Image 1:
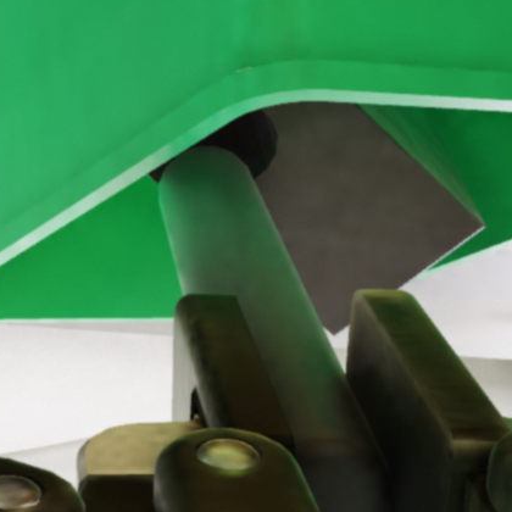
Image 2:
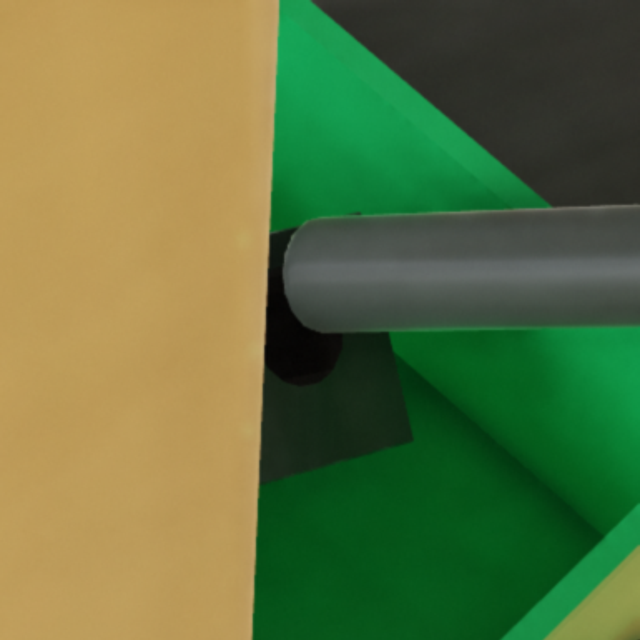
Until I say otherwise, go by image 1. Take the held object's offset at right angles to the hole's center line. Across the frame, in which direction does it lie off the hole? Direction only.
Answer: left
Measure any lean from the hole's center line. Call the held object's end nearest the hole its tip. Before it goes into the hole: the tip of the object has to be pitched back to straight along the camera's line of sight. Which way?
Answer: Toward the lens
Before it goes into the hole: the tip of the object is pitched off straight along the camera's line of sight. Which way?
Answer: Away from the lens
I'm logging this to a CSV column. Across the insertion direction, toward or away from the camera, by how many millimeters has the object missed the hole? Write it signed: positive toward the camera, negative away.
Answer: -4
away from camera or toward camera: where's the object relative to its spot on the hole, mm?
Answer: away from camera, 4 mm
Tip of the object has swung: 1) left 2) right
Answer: 1
